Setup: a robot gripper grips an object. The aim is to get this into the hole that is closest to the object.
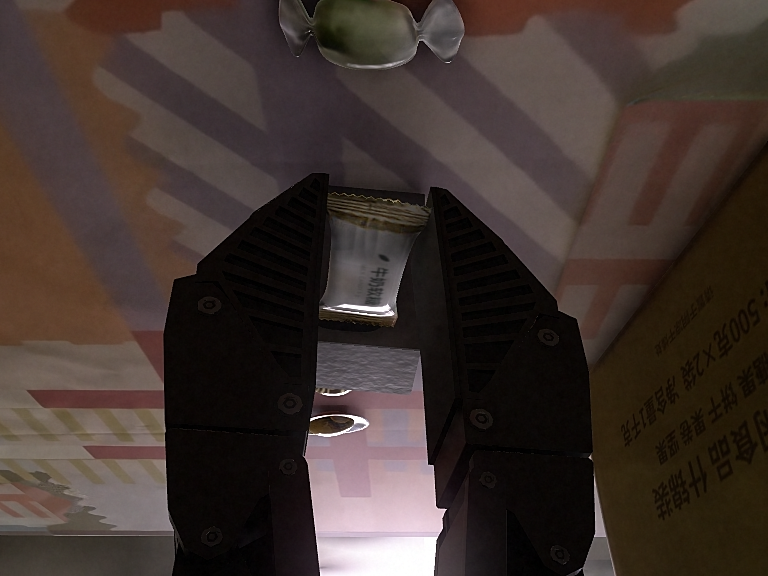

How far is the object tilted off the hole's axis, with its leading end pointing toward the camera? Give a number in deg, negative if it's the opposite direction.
0.9
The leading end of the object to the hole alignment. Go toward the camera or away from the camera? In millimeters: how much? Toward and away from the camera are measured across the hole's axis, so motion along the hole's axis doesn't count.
Away, 2.5 mm
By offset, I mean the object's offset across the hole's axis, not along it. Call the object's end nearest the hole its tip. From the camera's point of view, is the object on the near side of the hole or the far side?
The near side.
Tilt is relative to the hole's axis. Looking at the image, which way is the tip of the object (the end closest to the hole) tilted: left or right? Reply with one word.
left
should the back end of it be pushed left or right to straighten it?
left
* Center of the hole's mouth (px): (347, 319)
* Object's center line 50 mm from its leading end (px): (374, 219)
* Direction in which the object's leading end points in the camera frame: [-0.14, 0.57, 0.81]
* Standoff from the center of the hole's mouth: 2.1 mm
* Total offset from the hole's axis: 3.4 mm
